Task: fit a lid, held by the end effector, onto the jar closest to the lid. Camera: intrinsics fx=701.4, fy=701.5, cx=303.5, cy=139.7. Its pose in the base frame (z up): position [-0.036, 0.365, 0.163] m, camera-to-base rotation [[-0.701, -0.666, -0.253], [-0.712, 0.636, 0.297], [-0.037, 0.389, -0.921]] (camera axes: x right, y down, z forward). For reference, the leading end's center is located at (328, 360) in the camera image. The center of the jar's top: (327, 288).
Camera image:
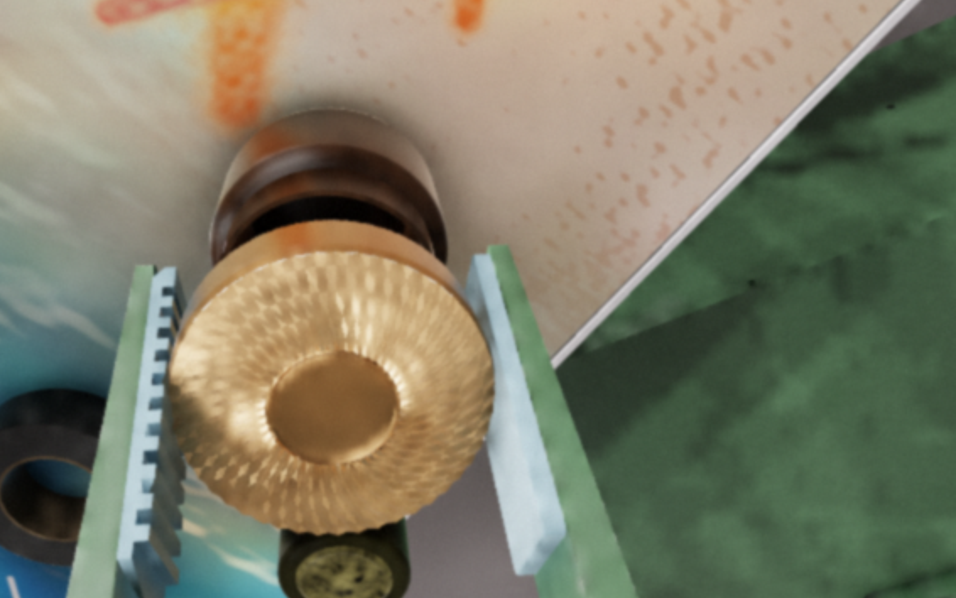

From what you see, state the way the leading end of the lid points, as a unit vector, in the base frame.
[-0.05, 0.13, -0.99]
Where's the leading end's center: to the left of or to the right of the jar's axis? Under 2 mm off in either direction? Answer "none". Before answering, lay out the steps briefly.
Leading end at (328, 360), jar at (327, 288)
Gap along the axis ≈ 22.2 mm
Pushed straight on, it lands at (328, 288)
Its miss has a component of 1.3 px to the right
Scale that way ≈ 4.77 px/mm
Offset = 1.3 / 4.77 = 0.3 mm
So: none
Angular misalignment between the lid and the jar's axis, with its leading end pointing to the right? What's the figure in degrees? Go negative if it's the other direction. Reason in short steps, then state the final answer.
Leading end at (328, 360)
10 mm back along its center line: (331, 395)
If it were straight, that would be at (328, 401)
The difference has a component of 3.5 px to the right
At about 5.99 px/mm, that's 3.5 / 5.99 = 0.6 mm
Its rear end leans asin(0.6 / 10) = 3° that way, so its leading end points to the left
So: -3
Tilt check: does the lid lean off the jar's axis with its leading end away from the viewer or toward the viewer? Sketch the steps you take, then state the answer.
Leading end at (328, 360)
10 mm back along its center line: (331, 395)
If it were straight, that would be at (328, 401)
The difference has a component of 5.7 px toward the viewer
At about 4.66 px/mm, that's 5.7 / 4.66 = 1.2 mm
Its rear end leans asin(1.2 / 10) = 7° that way, so its leading end points away from the viewer
So: away
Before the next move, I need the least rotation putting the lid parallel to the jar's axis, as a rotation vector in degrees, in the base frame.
[-7, -3, 0]
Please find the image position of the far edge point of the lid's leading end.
(328, 486)
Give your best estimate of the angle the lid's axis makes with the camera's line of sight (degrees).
33 deg
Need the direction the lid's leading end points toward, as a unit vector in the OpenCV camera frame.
[-0.02, -0.27, 0.96]
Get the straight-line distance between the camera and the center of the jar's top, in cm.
15.0 cm
